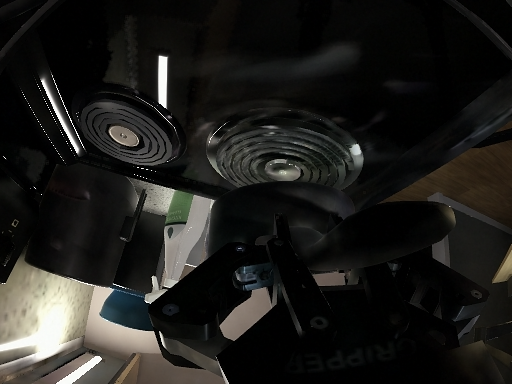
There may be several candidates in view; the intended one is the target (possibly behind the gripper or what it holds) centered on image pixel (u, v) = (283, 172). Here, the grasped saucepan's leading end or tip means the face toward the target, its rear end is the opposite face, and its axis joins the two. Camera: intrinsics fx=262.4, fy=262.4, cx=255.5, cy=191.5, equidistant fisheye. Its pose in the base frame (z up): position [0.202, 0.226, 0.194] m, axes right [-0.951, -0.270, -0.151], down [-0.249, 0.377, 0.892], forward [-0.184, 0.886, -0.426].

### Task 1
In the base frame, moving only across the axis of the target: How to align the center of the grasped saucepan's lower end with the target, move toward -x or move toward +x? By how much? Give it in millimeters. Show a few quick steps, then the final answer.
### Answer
Move to the right ≈ -4.6 mm, along [-0.95, -0.31, 0.00]
Move away from the viewer ≈ -13.1 mm, along [-0.31, 0.95, 0.00]
x: -4.6 × -0.95 + -13.1 × -0.31 = 8.4 mm
=> 8.4 mm +x
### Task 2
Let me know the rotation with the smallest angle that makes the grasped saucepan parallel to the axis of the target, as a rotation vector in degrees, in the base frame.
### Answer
[2, 9, 0]
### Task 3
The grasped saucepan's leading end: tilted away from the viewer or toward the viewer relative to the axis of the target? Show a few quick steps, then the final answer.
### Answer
If it were straight, the grasped saucepan would be seen about 67° from end-on
It's seen about 72° from end-on
Its rear end leans 72 - 67 = 5° away from the viewer, so its leading end points toward the viewer
=> Toward
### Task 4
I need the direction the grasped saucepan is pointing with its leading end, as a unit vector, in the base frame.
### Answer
[0.15, -0.03, -0.99]
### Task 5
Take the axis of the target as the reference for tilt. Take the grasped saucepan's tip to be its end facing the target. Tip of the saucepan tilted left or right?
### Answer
Left
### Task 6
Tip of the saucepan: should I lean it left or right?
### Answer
Right.
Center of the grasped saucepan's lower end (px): [282, 206]
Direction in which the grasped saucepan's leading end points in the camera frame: [0.01, -0.93, 0.37]
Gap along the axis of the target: 43.4 mm
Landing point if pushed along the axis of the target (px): [285, 177]
